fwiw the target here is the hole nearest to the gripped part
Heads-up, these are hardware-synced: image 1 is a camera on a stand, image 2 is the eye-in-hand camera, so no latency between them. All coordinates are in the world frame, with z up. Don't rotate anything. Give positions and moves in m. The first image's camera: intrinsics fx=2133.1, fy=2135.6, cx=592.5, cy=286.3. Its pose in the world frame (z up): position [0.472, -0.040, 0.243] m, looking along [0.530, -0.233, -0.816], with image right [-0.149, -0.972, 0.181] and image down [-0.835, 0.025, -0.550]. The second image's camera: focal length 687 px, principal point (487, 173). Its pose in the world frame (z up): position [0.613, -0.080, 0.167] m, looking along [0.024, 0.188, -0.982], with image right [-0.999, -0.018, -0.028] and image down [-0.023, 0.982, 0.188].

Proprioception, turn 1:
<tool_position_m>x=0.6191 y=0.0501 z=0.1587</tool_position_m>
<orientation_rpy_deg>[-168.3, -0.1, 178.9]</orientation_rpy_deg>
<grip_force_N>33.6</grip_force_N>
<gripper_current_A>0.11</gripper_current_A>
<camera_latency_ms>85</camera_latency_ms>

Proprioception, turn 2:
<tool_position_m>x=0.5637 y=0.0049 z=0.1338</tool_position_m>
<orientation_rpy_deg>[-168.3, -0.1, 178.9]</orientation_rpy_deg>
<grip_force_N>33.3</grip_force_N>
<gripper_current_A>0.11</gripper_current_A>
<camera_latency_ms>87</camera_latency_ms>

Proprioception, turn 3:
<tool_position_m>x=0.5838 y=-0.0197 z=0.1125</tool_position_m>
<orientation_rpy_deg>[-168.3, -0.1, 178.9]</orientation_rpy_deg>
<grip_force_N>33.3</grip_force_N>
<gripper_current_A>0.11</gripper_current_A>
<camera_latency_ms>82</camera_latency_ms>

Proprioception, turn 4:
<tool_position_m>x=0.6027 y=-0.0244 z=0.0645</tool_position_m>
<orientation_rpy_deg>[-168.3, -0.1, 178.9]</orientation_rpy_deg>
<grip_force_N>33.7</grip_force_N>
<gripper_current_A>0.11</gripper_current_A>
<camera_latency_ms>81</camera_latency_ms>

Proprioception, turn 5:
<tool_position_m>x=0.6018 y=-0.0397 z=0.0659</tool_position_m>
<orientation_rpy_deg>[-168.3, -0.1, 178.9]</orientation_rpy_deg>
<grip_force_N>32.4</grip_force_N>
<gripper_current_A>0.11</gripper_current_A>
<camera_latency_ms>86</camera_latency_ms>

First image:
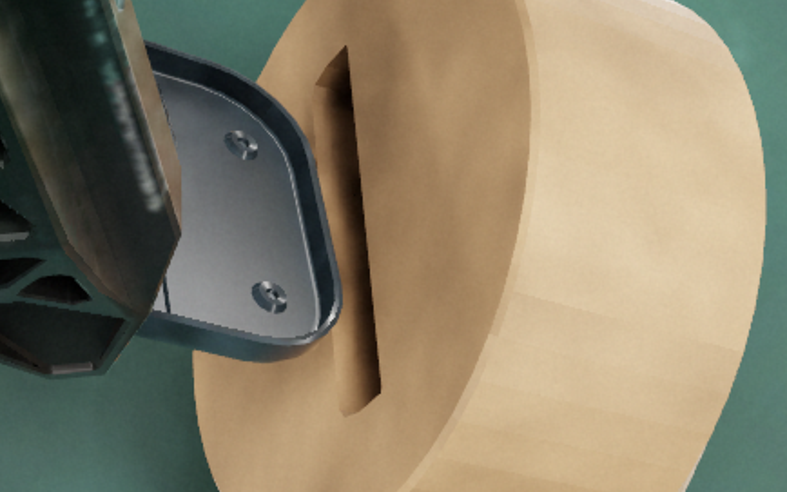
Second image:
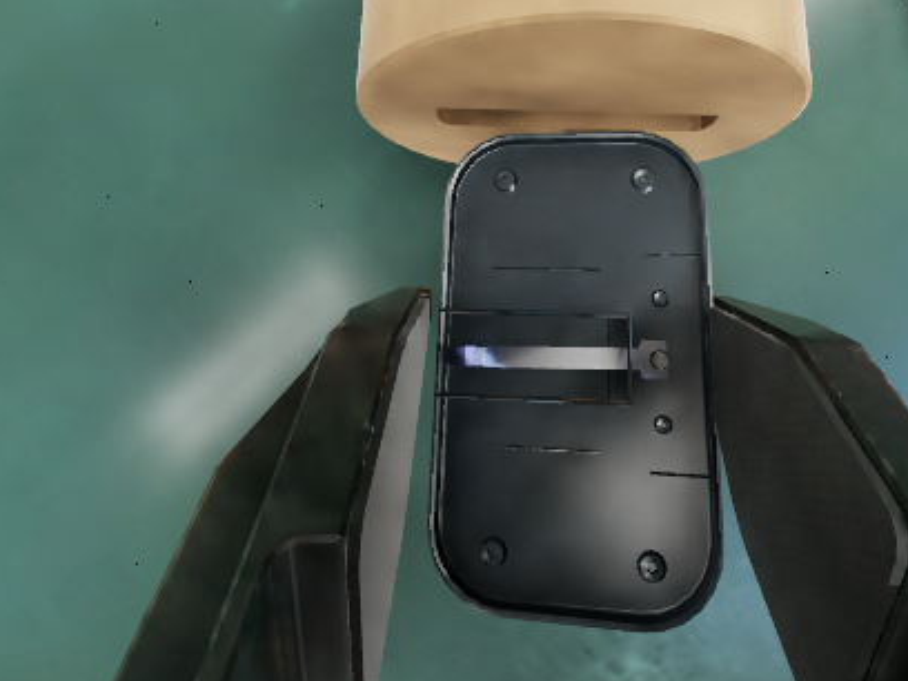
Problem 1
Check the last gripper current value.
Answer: 0.11 A
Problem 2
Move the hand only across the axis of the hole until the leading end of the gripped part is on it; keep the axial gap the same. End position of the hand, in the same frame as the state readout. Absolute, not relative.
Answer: x=0.6017 y=-0.0404 z=0.0674
